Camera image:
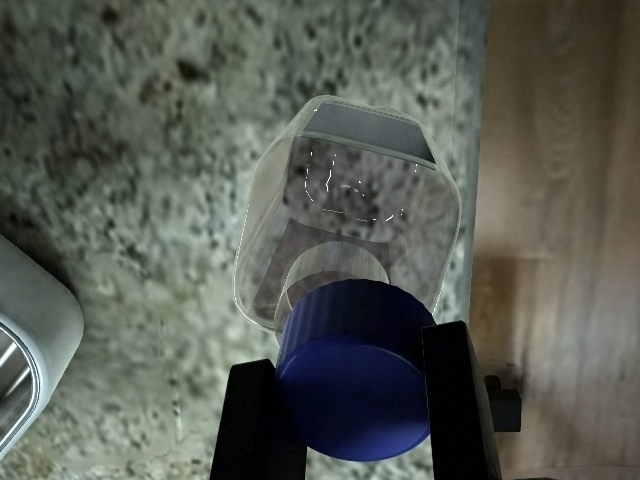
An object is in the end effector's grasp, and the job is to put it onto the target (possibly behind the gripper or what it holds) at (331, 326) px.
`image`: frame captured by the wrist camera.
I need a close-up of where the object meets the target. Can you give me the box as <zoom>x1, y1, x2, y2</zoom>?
<zoom>190, 120, 550, 480</zoom>
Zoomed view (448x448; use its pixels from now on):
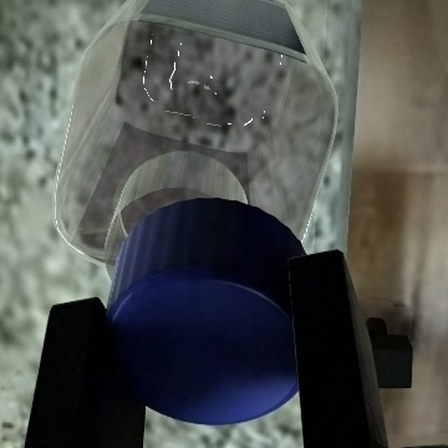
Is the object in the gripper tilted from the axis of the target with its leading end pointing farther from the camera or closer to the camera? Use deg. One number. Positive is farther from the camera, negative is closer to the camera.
-12
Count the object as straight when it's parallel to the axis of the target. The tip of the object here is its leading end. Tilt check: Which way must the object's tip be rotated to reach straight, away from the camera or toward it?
The tip must be rotated 12° away from the camera.
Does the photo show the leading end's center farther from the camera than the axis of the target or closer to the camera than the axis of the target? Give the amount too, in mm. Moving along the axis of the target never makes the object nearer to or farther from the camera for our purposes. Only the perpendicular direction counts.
closer, 3.1 mm
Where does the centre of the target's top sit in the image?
(176, 256)
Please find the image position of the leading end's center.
(212, 280)
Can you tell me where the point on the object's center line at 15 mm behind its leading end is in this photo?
(207, 346)
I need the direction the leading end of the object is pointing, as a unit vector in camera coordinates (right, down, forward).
[0.10, -0.49, 0.86]
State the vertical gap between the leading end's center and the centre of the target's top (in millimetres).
13.8 mm
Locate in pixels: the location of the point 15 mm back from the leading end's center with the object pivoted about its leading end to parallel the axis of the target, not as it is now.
(210, 328)
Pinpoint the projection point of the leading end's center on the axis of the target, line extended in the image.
(171, 293)
